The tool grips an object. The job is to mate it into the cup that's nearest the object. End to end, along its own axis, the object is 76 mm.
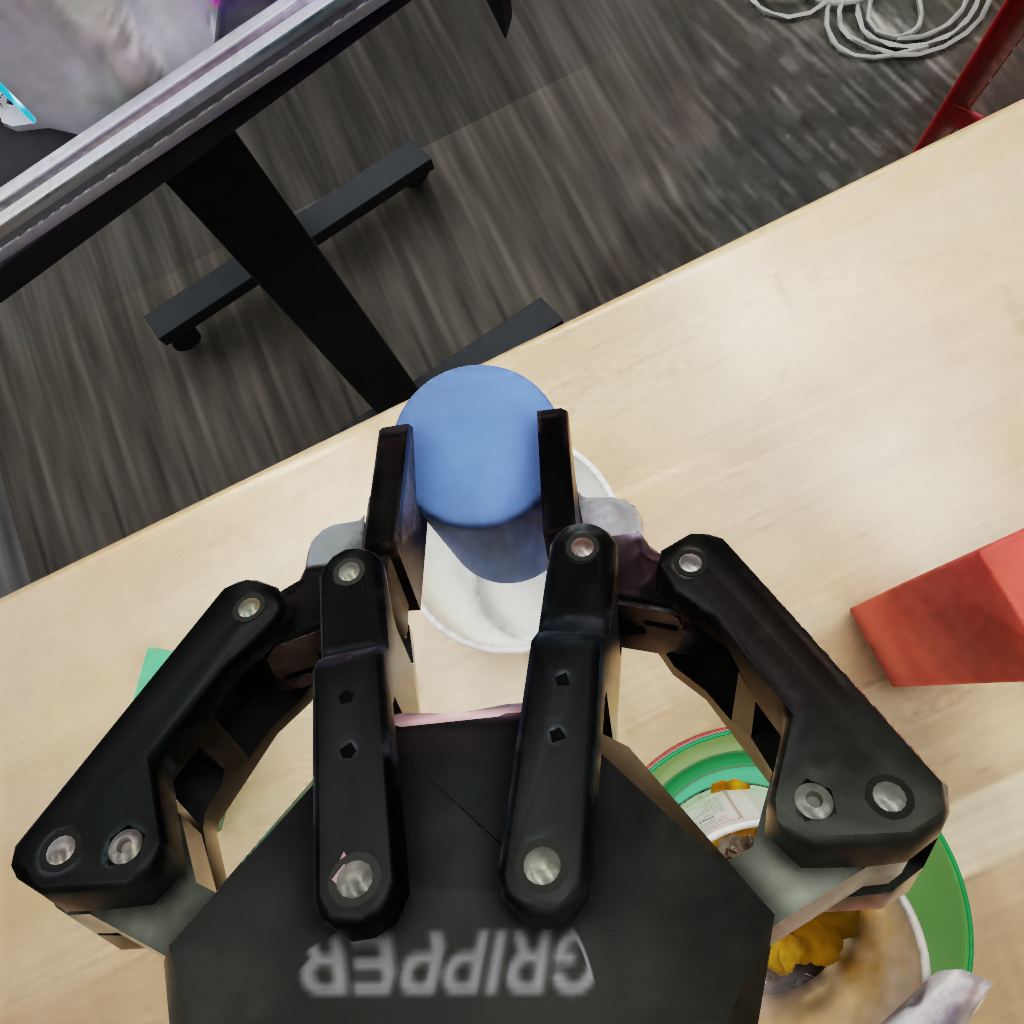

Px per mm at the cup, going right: 2.8
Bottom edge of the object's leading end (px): (508, 584)
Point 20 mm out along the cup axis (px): (500, 528)
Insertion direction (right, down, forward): [0.15, 0.22, 0.96]
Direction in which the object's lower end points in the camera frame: [0.09, 0.24, 0.97]
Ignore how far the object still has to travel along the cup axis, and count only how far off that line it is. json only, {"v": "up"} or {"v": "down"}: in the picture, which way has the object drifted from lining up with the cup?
{"v": "down"}
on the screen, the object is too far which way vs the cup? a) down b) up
a
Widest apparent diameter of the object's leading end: 124 px
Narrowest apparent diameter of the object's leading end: 120 px
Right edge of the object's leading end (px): (571, 521)
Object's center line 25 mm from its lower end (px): (500, 501)
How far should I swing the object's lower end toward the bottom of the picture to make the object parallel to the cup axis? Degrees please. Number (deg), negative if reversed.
-1
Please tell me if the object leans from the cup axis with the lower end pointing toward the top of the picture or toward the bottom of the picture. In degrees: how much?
1 deg down
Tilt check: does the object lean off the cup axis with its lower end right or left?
Left
